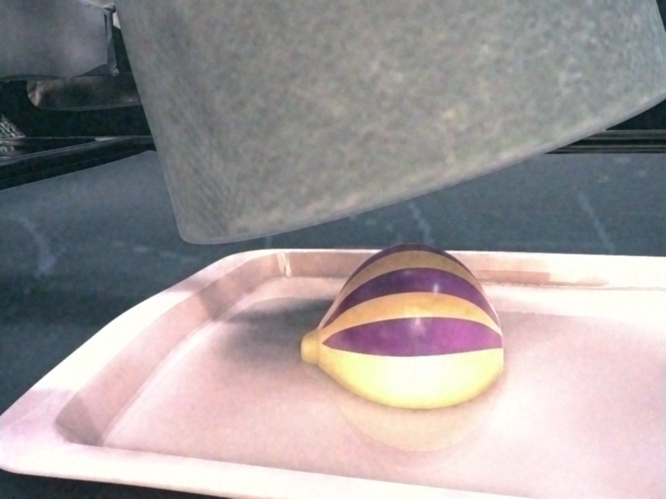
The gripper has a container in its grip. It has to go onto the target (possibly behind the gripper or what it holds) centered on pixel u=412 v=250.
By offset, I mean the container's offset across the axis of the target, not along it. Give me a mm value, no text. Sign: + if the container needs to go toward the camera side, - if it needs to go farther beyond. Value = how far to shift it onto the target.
11

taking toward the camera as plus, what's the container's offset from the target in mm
-11 mm

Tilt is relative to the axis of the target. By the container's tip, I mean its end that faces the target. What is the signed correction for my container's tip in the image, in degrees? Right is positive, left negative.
-16.3°

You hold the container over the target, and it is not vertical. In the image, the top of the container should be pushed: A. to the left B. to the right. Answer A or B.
B

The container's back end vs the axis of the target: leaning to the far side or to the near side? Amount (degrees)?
far side, 0.8°
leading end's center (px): (414, 158)
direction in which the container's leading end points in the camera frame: [0.31, 0.93, 0.20]
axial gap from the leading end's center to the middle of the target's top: 22 mm
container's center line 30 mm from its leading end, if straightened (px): (414, 36)
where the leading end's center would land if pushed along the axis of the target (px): (414, 239)
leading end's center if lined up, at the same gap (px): (412, 164)
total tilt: 16.3°
